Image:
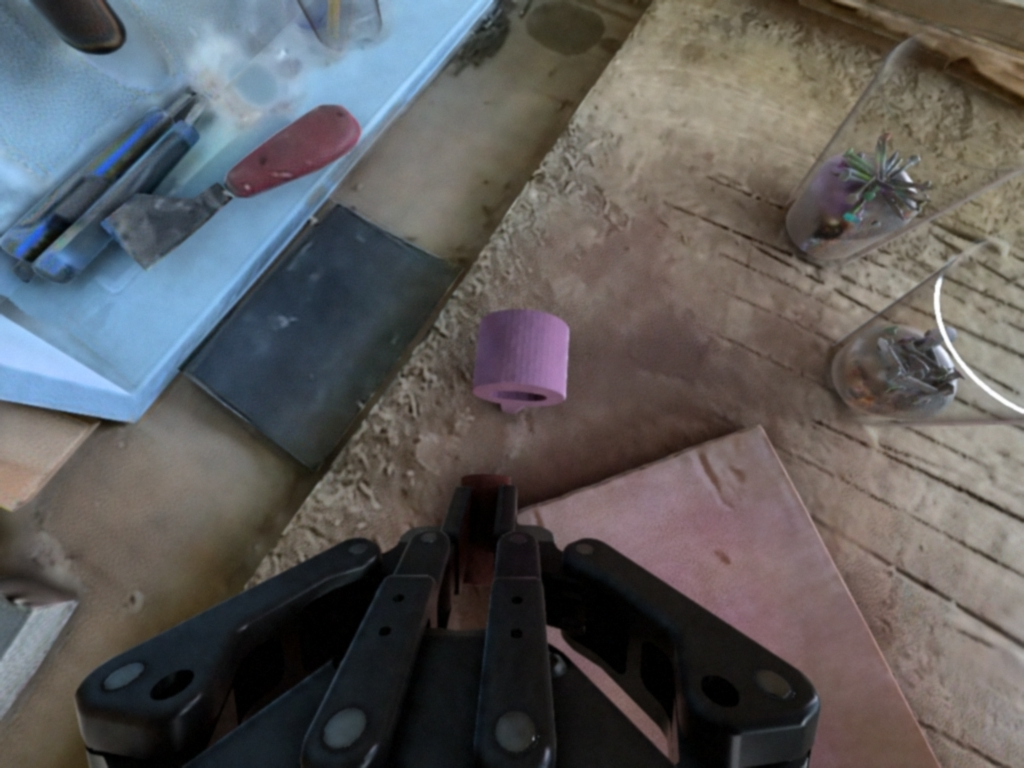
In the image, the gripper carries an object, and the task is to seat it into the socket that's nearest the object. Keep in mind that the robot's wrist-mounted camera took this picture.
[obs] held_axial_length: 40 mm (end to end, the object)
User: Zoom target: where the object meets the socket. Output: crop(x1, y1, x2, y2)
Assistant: crop(360, 300, 660, 600)
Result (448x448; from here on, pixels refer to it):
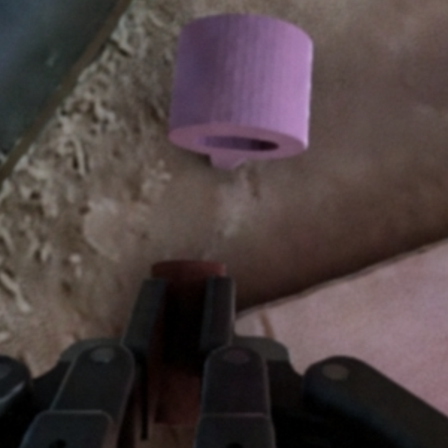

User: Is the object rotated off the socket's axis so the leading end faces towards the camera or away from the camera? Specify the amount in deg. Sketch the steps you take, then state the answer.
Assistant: If it were straight, the object would be seen about 88° from end-on
It's seen about 84° from end-on
Its tail end leans 88 - 84 = 4° towards the camera, so its leading end points away from the camera
So: 4° away

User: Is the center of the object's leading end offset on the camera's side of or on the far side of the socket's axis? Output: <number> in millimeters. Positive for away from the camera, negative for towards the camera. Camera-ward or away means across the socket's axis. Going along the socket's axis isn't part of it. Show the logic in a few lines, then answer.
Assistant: Leading end at (188, 261), socket at (236, 143)
Gap along the axis ≈ 32.7 mm
Pushed straight in, it lands at (199, 145)
Its miss has a component of 5.3 px away from the camera
Scale that way ≈ 0.82 px/mm
Offset = 5.3 / 0.82 = 6.5 mm
So: 6.5

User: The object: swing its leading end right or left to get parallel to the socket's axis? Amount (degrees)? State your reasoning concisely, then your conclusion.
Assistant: Leading end at (188, 261)
30 mm back along its center line: (185, 380)
If it were straight, that would be at (176, 379)
The difference has a component of 9.6 px right
At about 3.88 px/mm, that's 9.6 / 3.88 = 2.5 mm
Its tail end leans asin(2.5 / 30) = 5° that way, so its leading end points left
So: 5° right

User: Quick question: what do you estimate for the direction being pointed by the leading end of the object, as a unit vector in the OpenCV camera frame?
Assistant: [0.00, -0.95, 0.32]

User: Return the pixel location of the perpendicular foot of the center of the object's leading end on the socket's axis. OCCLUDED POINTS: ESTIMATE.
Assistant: (226, 264)

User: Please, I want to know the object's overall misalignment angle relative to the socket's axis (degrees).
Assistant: 6
